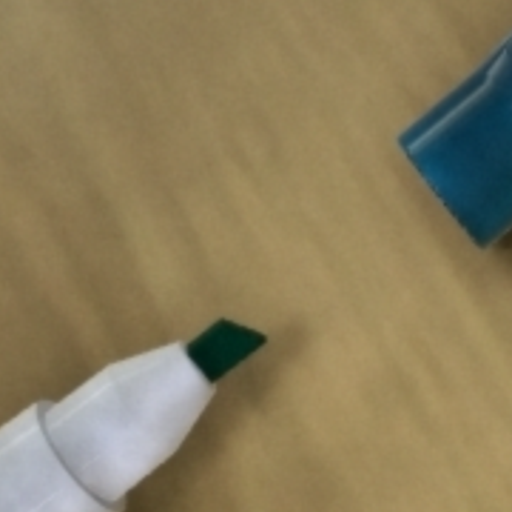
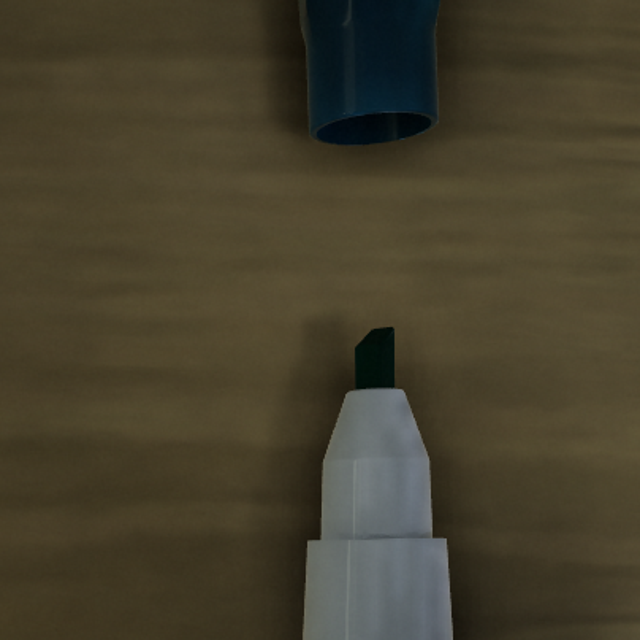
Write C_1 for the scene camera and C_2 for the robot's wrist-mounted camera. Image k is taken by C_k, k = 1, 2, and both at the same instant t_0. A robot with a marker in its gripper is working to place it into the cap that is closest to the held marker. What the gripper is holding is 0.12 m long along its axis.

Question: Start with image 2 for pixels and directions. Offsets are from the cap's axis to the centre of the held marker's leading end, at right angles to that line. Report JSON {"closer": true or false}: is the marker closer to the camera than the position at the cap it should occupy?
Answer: {"closer": true}

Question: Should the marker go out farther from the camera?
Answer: Yes

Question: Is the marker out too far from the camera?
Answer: No

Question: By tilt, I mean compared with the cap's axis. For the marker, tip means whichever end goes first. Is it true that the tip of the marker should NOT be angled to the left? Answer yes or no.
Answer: no

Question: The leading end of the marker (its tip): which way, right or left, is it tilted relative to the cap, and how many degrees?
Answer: Right, 2°

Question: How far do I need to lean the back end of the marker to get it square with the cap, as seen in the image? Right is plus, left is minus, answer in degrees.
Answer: 2°

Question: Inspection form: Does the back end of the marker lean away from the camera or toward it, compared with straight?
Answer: The back end leans 2° toward the camera.

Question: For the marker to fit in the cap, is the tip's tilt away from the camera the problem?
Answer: Yes
